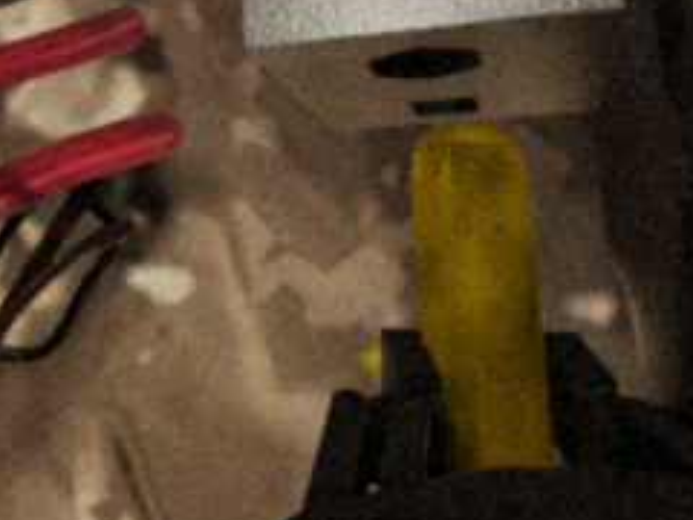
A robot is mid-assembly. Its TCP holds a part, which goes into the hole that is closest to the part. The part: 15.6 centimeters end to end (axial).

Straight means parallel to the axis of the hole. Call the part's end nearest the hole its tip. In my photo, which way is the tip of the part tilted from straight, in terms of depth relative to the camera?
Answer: Toward the camera
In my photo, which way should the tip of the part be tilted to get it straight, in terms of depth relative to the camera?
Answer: Away from the camera
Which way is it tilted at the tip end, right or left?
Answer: right
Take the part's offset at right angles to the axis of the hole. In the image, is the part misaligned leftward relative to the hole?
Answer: No
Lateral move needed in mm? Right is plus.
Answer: -7.4 mm
